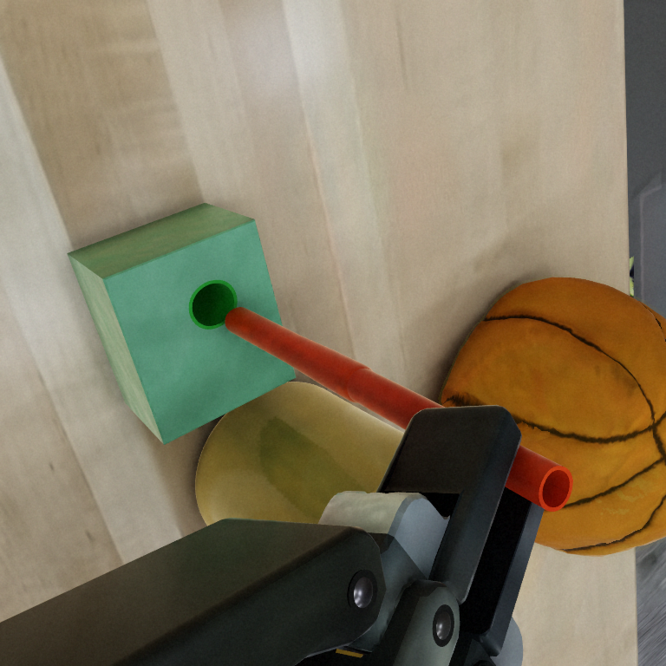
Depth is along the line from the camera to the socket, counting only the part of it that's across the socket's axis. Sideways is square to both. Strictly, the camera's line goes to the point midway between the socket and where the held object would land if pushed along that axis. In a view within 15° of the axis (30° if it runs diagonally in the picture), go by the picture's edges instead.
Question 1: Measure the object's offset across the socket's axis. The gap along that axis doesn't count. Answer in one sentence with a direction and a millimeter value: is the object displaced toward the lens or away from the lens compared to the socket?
It is displaced 9.6 mm away from the lens.
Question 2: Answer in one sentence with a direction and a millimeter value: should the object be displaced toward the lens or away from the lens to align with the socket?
It should be displaced 9.6 mm toward the lens.
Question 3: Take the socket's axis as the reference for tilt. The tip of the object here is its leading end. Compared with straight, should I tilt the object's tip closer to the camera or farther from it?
Closer to the camera.
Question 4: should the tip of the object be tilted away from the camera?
no
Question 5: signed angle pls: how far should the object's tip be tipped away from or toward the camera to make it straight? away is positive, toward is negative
-6°
